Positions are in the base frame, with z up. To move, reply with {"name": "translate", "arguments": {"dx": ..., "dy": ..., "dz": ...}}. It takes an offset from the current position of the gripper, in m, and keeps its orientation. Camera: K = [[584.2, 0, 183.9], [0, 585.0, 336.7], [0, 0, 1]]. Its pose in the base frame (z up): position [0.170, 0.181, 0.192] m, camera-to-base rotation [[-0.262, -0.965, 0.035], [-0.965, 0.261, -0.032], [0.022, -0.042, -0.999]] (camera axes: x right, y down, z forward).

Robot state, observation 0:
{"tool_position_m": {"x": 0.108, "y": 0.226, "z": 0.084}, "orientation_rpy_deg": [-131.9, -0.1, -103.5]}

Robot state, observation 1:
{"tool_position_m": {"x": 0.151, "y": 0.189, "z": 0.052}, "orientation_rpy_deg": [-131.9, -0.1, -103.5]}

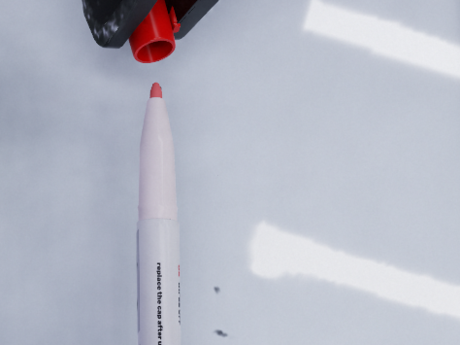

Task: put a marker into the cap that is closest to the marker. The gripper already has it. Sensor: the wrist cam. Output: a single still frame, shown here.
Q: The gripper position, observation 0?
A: {"x": 0.108, "y": 0.226, "z": 0.084}
